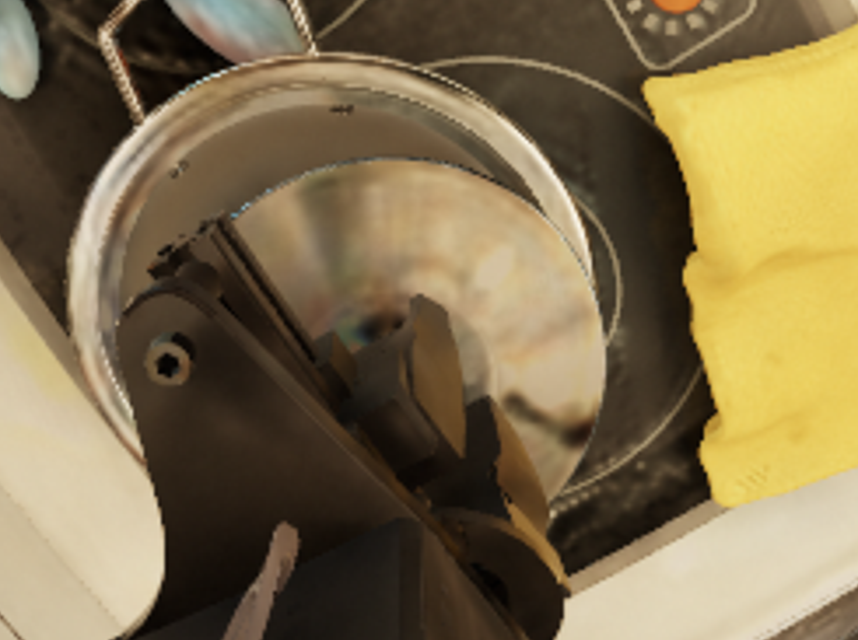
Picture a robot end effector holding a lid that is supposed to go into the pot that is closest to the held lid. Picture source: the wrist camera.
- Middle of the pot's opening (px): (328, 323)
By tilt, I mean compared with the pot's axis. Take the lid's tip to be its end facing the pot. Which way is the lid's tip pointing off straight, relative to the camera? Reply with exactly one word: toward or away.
away
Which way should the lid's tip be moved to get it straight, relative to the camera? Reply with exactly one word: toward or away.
toward
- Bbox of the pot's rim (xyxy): [100, 94, 561, 519]
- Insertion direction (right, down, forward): [-0.04, -0.17, 0.99]
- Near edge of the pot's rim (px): (342, 92)
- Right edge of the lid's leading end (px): (604, 382)
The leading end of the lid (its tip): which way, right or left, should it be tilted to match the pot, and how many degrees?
Right, 10.5°
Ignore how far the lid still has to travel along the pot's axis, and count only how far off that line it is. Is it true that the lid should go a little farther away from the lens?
No
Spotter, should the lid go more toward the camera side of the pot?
Yes
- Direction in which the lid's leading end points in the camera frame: [-0.23, -0.06, 0.97]
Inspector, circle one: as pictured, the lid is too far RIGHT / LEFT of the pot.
Right
